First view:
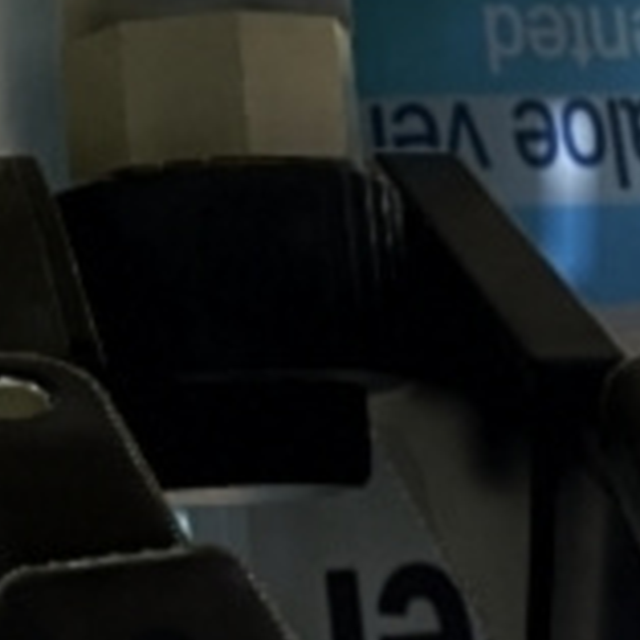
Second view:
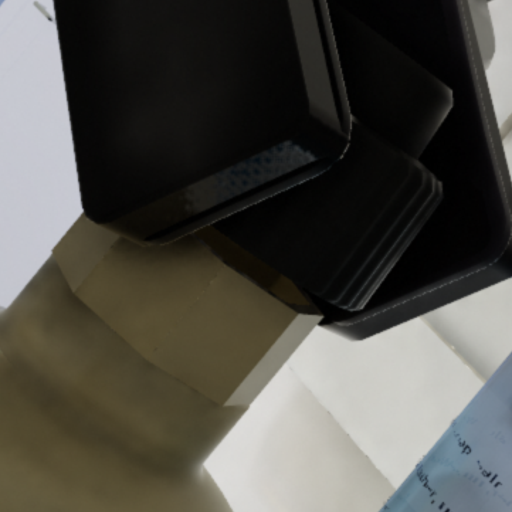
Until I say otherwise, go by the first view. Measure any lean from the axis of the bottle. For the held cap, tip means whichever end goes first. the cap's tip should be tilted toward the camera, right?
yes

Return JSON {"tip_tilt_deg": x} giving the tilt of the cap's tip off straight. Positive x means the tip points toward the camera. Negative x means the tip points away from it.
{"tip_tilt_deg": -3}

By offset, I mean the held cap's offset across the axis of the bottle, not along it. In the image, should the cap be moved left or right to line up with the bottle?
Right
